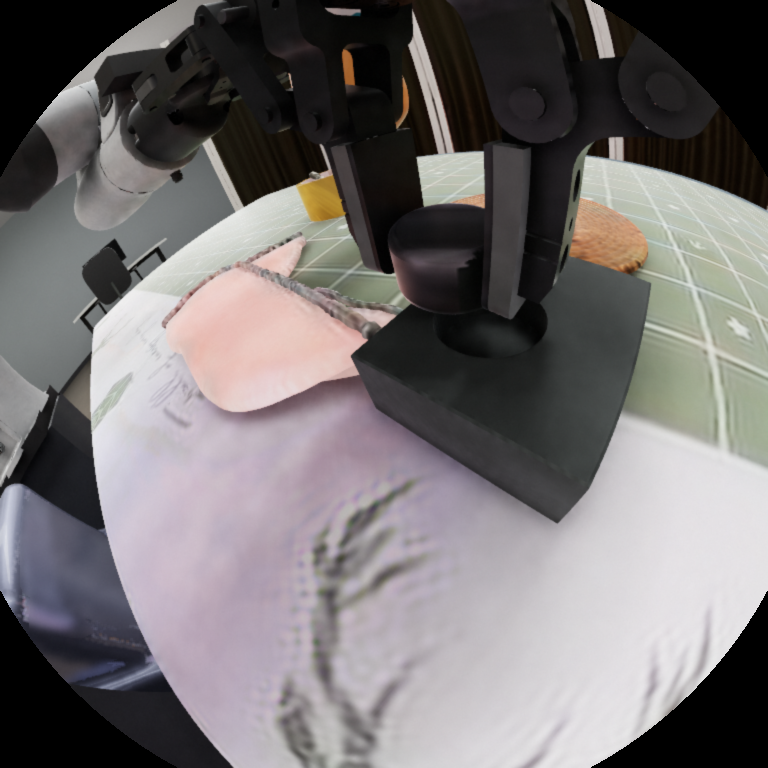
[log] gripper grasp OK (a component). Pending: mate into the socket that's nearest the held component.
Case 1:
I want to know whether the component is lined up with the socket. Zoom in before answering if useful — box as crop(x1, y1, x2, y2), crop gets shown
crop(330, 120, 630, 420)
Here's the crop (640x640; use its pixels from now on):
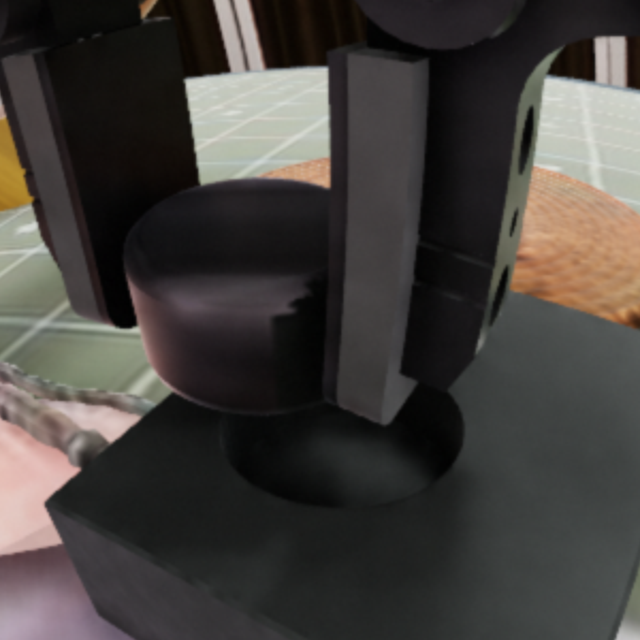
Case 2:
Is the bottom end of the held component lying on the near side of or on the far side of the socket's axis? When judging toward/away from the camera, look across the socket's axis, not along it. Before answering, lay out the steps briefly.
Lower end at [261, 342], socket at [341, 419]
Gap along the axis ≈ 7.3 mm
Pushed straight in, it lands at [268, 388]
Its miss has a component of 36.7 px to the far side
Scale that way ≈ 4.48 px/mm
Offset = 36.7 / 4.48 = 8.2 mm
=> far side
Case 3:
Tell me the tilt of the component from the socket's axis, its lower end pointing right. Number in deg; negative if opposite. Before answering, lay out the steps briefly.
Lower end at [261, 342]
10 mm back along its center line: [256, 277]
If it were straight, that would be at [249, 273]
The difference has a component of 6.8 px right
At about 8.31 px/mm, that's 6.8 / 8.31 = 0.8 mm
Its back end leans asin(0.8 / 10) = 5° that way, so its lower end points left
=> -5
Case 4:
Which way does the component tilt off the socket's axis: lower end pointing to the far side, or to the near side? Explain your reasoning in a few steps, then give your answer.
If it were straight, the component would be seen about 60° from end-on
It's seen about 52° from end-on
Its back end leans 60 - 52 = 8° to the near side, so its lower end points to the far side
=> far side
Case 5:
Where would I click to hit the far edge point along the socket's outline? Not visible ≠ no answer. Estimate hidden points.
[329, 354]
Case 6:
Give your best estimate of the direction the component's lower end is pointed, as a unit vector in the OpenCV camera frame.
[0.21, 0.54, 0.82]
